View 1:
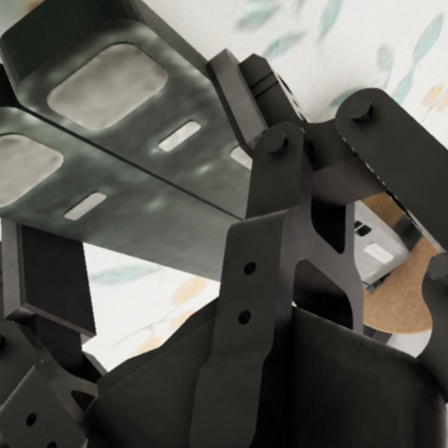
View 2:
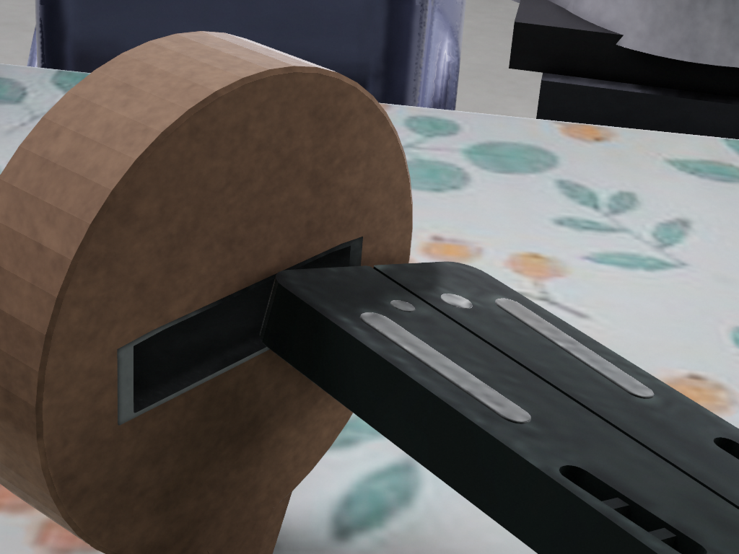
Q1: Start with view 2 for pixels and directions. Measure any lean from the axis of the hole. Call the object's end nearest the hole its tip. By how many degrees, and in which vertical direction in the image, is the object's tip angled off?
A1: 7° up

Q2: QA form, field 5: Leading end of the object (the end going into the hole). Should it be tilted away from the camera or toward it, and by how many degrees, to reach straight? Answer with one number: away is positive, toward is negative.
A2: -6°

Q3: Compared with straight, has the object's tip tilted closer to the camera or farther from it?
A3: Farther from the camera.

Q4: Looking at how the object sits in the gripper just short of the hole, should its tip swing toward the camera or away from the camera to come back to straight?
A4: Its tip should swing 6° toward the camera.

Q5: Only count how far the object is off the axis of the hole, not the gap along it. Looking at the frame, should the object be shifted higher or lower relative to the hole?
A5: Lower

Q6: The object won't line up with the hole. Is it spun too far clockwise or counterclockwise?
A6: It's spun 13° too far clockwise.

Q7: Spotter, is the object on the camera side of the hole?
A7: No

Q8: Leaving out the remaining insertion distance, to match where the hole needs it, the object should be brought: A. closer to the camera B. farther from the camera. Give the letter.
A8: A
